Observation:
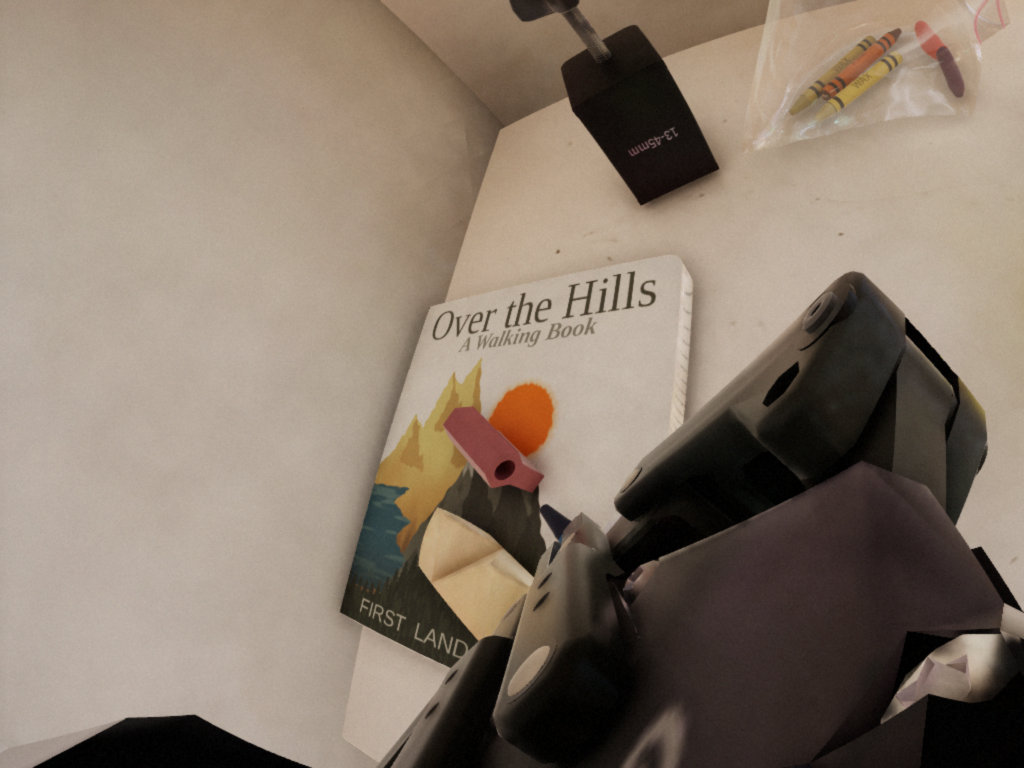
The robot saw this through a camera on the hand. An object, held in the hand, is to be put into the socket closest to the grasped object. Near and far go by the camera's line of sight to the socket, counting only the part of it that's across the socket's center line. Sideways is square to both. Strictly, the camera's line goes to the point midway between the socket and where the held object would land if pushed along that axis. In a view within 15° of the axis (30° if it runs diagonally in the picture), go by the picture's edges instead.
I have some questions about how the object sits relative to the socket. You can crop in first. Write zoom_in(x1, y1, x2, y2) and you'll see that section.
zoom_in(460, 420, 600, 560)
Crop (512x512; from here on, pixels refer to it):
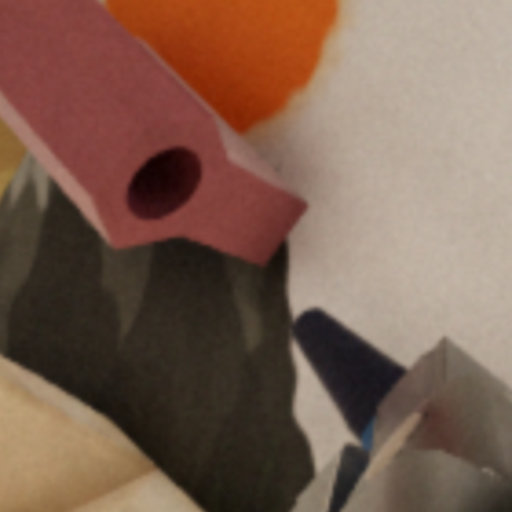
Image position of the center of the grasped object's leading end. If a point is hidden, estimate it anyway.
(304, 320)
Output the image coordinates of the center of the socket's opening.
(164, 184)
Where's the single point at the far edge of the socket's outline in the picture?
(183, 204)
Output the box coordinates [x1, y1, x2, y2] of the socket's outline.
[126, 147, 202, 220]
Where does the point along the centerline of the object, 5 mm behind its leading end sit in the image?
(339, 357)
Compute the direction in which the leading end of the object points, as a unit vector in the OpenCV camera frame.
[-0.56, -0.49, 0.67]
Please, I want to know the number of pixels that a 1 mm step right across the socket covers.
10.1
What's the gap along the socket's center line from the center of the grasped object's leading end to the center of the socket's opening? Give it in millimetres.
28.6 mm
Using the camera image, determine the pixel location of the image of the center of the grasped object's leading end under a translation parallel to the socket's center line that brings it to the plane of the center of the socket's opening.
(133, 139)
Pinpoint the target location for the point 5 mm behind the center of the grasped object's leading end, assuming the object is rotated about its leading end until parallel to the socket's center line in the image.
(338, 355)
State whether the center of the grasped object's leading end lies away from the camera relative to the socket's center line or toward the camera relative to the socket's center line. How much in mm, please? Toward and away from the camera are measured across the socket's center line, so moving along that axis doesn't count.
7.9 mm toward
